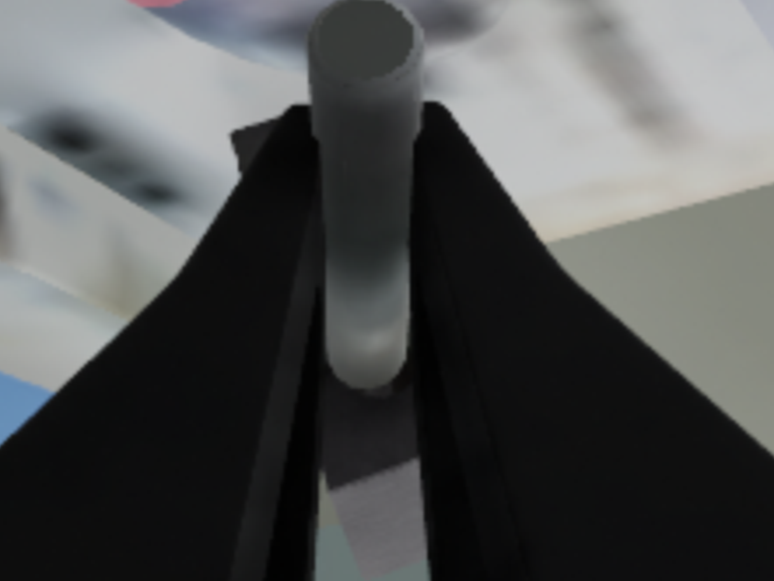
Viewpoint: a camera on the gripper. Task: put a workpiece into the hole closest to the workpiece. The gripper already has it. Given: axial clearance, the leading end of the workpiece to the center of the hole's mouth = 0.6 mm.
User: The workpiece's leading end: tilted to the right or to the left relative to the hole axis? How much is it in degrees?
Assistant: left, 4.9°
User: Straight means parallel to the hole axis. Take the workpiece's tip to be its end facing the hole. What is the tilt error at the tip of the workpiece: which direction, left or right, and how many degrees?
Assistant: Left, 4.9°
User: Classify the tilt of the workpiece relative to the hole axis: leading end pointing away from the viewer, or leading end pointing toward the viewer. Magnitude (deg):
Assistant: away, 1.5°
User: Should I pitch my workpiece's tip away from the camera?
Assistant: No.
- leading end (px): (366, 352)
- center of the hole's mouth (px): (380, 352)
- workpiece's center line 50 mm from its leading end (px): (365, 137)
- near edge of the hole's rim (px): (390, 396)
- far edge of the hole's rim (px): (370, 310)
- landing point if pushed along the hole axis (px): (366, 353)
